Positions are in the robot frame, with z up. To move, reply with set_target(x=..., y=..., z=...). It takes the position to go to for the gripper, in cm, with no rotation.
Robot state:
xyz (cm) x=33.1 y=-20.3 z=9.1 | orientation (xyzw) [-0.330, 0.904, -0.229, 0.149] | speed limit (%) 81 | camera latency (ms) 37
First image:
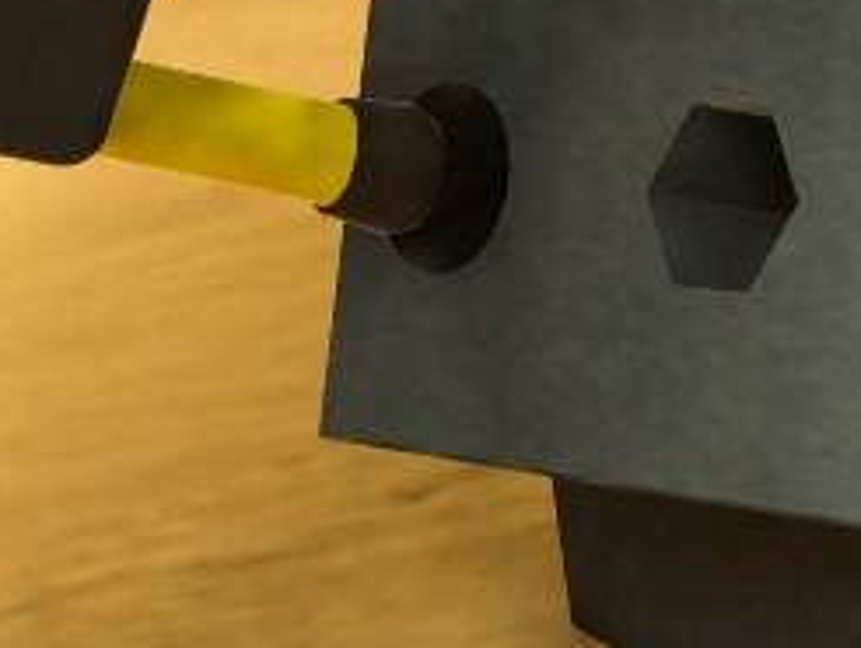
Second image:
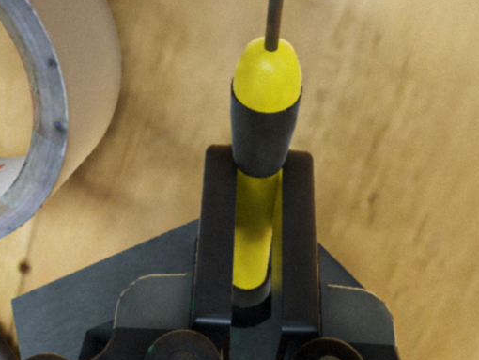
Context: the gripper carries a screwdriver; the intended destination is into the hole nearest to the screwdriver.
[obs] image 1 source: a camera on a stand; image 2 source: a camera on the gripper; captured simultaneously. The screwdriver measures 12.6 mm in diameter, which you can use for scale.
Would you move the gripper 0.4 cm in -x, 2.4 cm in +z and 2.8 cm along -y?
set_target(x=32.7, y=-23.1, z=11.5)
